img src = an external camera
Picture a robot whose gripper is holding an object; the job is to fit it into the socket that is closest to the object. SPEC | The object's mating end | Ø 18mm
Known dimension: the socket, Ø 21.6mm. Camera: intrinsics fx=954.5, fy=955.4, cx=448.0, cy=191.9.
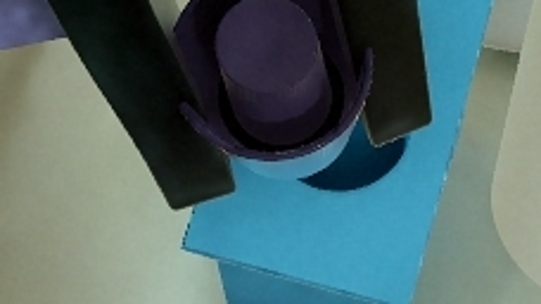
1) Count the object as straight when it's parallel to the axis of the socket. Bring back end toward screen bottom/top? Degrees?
Toward screen bottom, 2°
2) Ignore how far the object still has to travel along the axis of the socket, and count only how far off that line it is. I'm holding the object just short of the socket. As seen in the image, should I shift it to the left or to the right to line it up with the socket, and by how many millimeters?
To the right, 5.7 mm
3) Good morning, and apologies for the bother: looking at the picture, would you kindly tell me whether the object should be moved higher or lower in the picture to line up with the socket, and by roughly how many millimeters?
Higher, by 5.0 mm
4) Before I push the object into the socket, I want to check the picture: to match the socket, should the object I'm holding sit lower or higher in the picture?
higher
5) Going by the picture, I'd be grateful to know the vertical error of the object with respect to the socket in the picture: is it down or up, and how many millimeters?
Down, 5.0 mm
